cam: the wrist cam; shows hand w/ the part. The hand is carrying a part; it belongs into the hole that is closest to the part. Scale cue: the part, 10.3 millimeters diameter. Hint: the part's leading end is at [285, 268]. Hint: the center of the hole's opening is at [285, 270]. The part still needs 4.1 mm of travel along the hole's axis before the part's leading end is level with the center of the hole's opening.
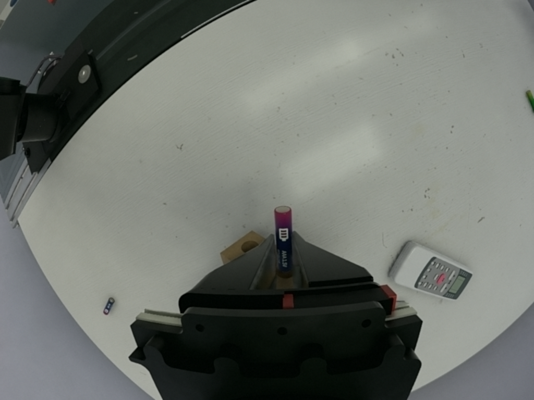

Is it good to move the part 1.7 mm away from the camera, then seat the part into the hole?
Not yet. Swing the part's rear end 10° towards the camera, pivoting on its leading end. Then make that move, and push it straight in.

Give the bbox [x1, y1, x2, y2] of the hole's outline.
[275, 262, 295, 278]

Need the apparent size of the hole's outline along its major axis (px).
20

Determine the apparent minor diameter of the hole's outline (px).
16

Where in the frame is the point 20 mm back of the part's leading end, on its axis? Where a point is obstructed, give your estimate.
[284, 244]

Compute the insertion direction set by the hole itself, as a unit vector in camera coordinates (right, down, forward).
[0.07, 0.82, 0.56]

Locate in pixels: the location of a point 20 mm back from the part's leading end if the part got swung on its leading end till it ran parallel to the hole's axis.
[285, 248]
